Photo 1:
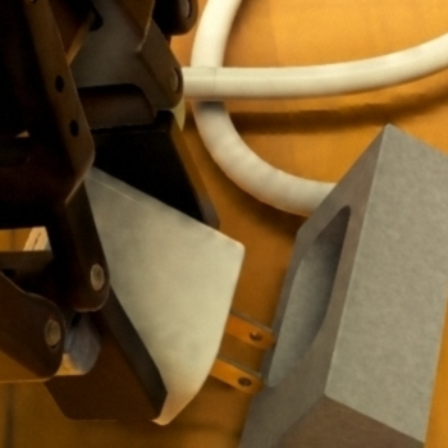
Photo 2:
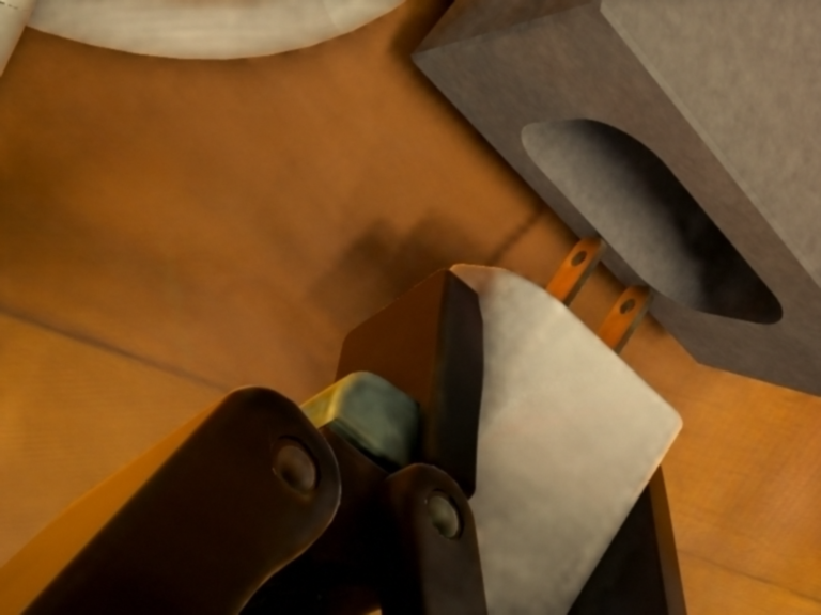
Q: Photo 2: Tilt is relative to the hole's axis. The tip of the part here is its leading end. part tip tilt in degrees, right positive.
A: -2.3
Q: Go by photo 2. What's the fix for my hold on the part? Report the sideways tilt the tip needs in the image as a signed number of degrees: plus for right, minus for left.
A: 2.3°
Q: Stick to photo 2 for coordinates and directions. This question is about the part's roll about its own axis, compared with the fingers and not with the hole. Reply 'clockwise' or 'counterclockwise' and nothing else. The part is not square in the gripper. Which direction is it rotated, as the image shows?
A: counterclockwise
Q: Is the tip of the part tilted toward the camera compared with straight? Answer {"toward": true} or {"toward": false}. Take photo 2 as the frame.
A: {"toward": false}
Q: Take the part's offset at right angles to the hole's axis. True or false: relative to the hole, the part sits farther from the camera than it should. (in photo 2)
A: True
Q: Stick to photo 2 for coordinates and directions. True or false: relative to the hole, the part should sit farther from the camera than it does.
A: False
